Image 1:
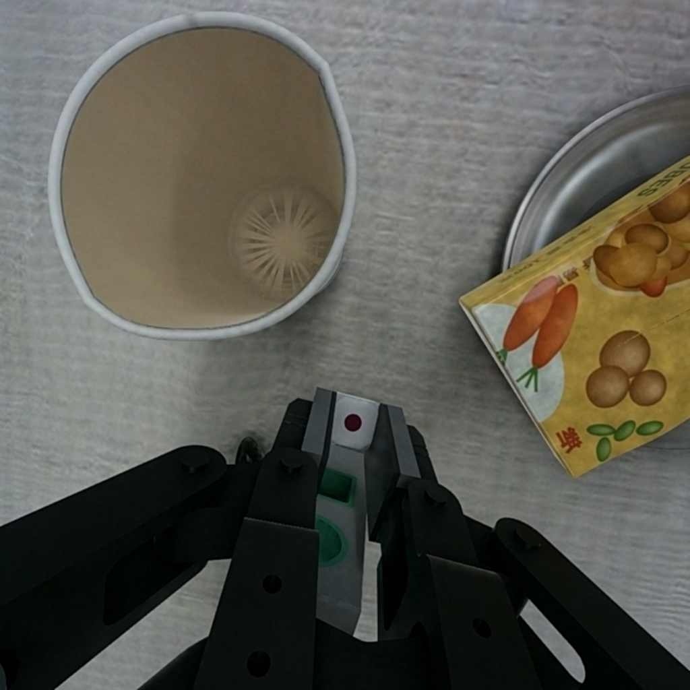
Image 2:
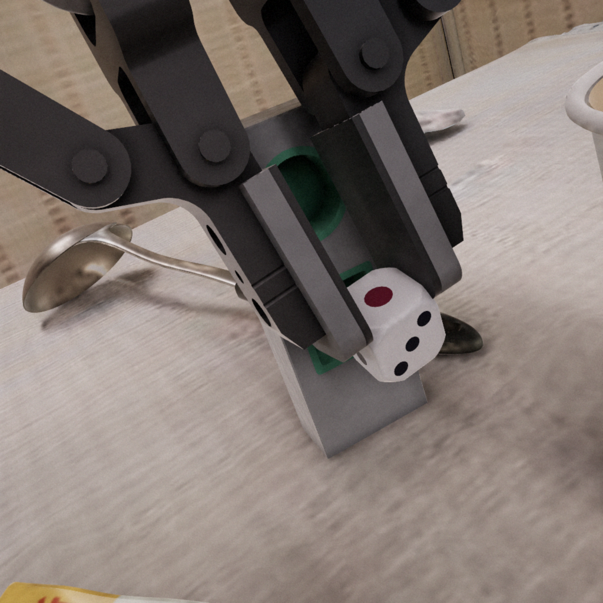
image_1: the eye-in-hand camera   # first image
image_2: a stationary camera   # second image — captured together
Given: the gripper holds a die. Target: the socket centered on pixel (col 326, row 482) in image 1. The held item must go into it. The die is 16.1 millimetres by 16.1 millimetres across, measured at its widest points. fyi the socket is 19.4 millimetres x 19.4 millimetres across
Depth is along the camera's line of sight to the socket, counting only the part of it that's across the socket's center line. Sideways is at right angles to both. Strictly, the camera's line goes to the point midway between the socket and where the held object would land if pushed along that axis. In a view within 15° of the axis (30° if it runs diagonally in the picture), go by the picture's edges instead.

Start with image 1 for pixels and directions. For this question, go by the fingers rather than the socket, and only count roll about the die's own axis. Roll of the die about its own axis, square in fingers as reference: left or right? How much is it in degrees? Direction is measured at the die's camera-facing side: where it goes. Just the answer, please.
Right, 1°

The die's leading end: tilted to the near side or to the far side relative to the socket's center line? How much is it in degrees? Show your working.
Leading end at (344, 442)
10 mm back along its center line: (351, 414)
If it were straight, that would be at (352, 415)
The difference has a component of 2.1 px to the far side
At about 0.91 px/mm, that's 2.1 / 0.91 = 2.3 mm
Its tail end leans asin(2.3 / 10) = 13° that way, so its leading end points to the near side
Answer: Near side, 13°

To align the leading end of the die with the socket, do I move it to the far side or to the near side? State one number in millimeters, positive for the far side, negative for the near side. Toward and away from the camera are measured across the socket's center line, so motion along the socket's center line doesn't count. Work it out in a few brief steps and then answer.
Image 1: leading end at (344, 442), socket at (326, 482)
Image 2: leading end at (365, 306), socket at (343, 318)
Let g be the gap along the axis, d the offset away from image 1's camera, and s the offset to the right in image 1
s ≈ 2.0 mm
In image 1 it looks 13.9 mm out along the axis: 0.88 g + 0.47 d = 13.9
In image 2 it looks -4.8 mm across the axis (down is positive): 0.55 d + 0.84 s = -4.8
Solving: g = 22.1 mm, d = -11.8 mm
Answer: +11.8

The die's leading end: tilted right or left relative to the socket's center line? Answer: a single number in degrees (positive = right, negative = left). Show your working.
Leading end at (344, 442)
10 mm back along its center line: (351, 414)
If it were straight, that would be at (352, 415)
The difference has a component of 1.7 px left
At about 2.93 px/mm, that's 1.7 / 2.93 = 0.6 mm
Its tail end leans asin(0.6 / 10) = 3° that way, so its leading end points right
Answer: +3

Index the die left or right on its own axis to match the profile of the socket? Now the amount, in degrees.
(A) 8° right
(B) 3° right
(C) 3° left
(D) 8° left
D

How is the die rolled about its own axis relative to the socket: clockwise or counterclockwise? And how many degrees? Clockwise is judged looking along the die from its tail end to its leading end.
Counterclockwise, 8°
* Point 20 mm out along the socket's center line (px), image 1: (341, 434)
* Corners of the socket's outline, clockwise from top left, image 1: (307, 463), (352, 478), (348, 503), (296, 486)
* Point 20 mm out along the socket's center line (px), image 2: (382, 345)
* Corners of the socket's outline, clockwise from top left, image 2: (298, 302), (365, 269), (385, 333), (322, 366)
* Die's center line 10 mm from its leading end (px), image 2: (393, 329)
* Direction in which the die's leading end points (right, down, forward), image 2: [-0.49, -0.45, 0.75]
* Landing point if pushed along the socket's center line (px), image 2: (323, 281)
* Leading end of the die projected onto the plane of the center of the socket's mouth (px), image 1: (326, 499)
